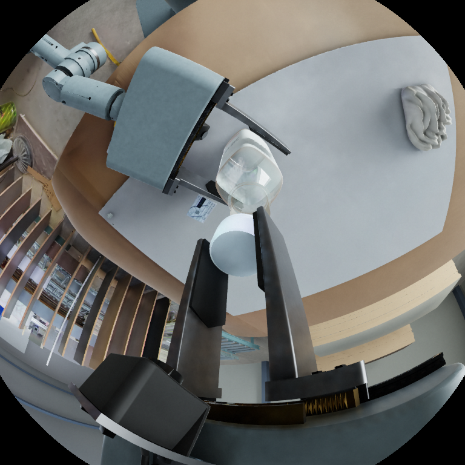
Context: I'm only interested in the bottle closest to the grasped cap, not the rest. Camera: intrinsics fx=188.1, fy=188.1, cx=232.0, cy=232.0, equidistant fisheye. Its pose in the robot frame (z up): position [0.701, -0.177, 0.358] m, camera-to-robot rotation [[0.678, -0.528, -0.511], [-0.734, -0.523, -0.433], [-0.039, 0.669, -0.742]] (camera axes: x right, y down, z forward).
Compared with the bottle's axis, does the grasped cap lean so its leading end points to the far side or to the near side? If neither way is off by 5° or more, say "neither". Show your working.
If it were straight, the grasped cap would be seen about 44° from end-on
It's seen about 32° from end-on
Its rear end leans 44 - 32 = 12° to the near side, so its leading end points to the far side
Answer: far side
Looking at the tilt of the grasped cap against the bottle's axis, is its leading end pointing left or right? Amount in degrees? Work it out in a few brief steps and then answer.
Leading end at (242, 238)
20 mm back along its center line: (238, 255)
If it were straight, that would be at (242, 260)
The difference has a component of 3.8 px left
At about 1.64 px/mm, that's 3.8 / 1.64 = 2.3 mm
Its rear end leans asin(2.3 / 20) = 7° that way, so its leading end points right
Answer: right, 7°
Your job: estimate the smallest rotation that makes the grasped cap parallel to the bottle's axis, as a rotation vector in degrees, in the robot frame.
[14, -4, 0]
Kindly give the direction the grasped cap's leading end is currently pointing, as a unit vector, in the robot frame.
[-0.06, -0.24, -0.97]
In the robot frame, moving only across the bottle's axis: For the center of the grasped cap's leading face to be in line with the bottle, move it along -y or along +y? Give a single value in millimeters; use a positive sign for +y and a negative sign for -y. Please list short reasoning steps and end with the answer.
Move right ≈ 6.3 mm, along [0.73, -0.68, 0.00]
Move to the far side ≈ 1.5 mm, along [-0.68, -0.73, 0.00]
y: 6.3 × -0.68 + 1.5 × -0.73 = -5.4 mm
Answer: -5.4
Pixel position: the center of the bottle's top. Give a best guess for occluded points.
(250, 214)
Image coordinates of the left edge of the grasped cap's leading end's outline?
(216, 237)
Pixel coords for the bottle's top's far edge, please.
(250, 229)
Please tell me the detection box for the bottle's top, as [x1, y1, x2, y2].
[230, 197, 270, 229]
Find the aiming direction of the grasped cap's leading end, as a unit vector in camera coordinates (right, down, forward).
[0.17, -0.49, 0.86]
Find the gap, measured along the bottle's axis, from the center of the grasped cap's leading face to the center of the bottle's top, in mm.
28.9 mm
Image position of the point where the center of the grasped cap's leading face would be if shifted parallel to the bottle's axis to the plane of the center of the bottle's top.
(242, 213)
